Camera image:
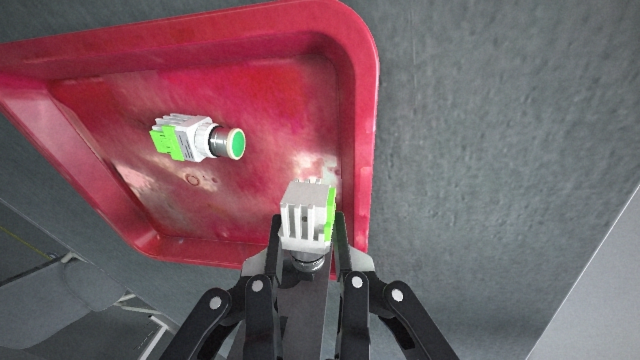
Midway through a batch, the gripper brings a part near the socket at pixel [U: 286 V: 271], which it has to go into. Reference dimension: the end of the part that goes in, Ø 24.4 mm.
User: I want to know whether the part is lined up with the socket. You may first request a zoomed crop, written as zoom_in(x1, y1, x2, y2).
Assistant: zoom_in(210, 180, 390, 360)
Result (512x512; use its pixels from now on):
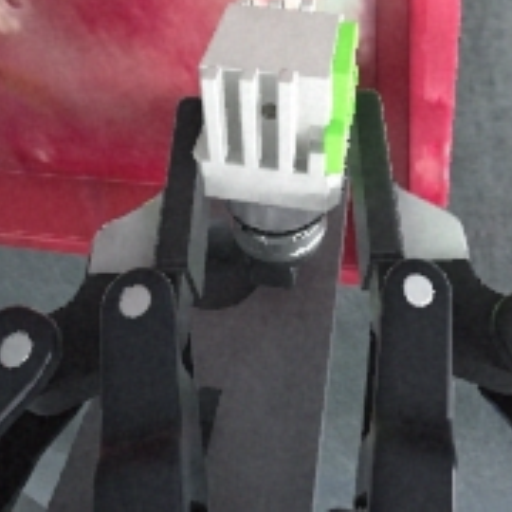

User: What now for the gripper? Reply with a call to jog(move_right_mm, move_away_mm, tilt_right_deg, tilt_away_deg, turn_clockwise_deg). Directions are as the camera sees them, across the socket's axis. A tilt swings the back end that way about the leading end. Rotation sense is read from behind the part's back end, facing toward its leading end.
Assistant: jog(-17.0, 9.0, 0, -2, 0)

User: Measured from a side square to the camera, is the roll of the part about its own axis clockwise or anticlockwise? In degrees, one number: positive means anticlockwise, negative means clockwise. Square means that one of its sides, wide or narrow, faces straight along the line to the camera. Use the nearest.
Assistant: -11.4

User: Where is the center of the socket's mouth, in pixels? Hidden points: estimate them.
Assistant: [218, 261]

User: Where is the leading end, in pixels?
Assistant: [279, 251]

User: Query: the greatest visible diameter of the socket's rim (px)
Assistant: 101 px

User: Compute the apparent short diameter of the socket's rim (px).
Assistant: 88 px

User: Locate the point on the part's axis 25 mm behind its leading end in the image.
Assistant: [278, 189]

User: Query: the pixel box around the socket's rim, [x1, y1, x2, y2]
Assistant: [169, 218, 266, 309]

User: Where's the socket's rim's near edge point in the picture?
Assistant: [219, 309]

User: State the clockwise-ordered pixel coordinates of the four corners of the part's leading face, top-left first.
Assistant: [267, 214], [306, 220], [293, 292], [249, 286]

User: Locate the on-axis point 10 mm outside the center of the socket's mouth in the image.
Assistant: [216, 241]

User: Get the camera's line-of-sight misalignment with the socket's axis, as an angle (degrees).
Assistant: 31.0°

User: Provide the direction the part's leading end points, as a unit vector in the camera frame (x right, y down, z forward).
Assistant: [-0.03, 0.84, 0.54]

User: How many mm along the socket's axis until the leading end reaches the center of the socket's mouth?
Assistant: 16.1 mm

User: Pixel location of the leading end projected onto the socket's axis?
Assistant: [214, 228]

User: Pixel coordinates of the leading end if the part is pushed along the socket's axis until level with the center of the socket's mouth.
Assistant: [279, 283]

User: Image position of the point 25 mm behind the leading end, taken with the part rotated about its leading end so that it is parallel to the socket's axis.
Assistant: [279, 192]
